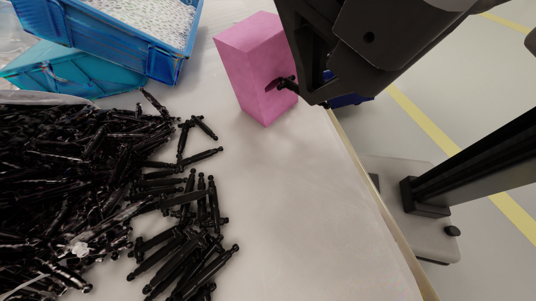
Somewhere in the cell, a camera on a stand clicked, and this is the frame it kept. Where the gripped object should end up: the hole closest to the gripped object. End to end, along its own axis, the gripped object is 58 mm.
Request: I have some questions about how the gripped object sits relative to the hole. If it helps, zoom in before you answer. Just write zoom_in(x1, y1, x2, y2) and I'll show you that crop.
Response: zoom_in(260, 20, 370, 130)
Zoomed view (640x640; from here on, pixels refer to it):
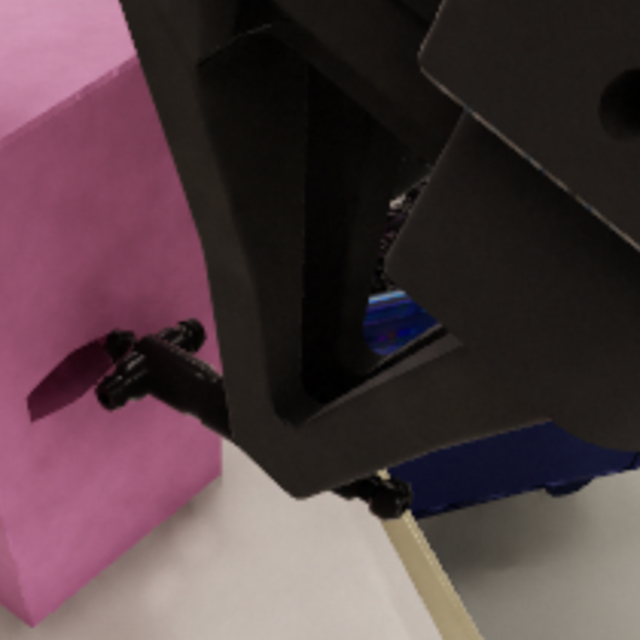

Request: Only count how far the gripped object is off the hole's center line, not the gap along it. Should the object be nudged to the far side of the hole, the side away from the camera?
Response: No

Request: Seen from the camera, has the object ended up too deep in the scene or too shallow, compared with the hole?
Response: Too deep

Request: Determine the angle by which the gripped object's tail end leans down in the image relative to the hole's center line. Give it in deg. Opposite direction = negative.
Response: 2

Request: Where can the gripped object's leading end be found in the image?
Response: (113, 342)

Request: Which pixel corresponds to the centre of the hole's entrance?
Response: (75, 375)

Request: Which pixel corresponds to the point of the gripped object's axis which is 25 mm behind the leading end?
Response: (226, 406)

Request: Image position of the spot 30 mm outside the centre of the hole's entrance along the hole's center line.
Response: (208, 448)

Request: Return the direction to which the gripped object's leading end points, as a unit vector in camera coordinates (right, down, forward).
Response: [-0.67, -0.59, 0.45]

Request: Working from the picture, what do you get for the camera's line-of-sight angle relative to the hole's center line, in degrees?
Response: 51

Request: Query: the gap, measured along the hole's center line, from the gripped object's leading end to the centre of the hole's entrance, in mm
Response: 3.0

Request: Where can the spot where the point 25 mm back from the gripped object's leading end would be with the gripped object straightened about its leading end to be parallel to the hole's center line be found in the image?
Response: (227, 401)

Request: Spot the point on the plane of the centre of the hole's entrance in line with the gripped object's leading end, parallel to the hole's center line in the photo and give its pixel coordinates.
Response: (101, 336)
